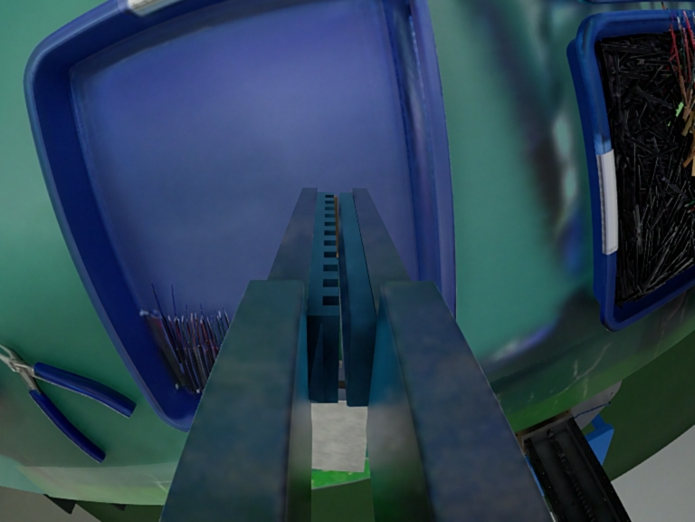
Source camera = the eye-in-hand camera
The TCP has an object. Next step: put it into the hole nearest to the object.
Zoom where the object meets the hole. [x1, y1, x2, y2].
[280, 300, 380, 400]
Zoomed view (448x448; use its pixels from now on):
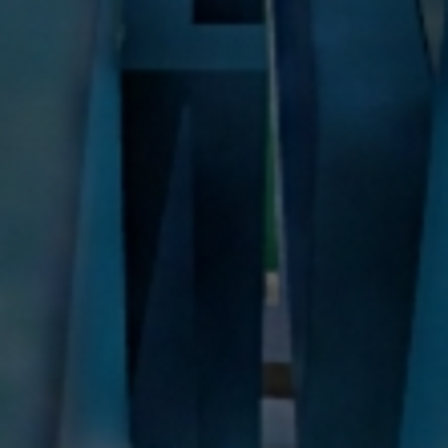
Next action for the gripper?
Twist the object 9° anticlockwise, as seen from its back end. Shift the object 1 mm to the right and 7 mm nearer to the camera. Then slide it straight in.
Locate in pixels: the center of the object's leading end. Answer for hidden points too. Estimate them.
(246,298)
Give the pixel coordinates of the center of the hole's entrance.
(261,379)
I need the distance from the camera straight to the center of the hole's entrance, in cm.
10.5 cm
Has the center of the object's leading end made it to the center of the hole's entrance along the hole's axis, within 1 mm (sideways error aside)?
Yes
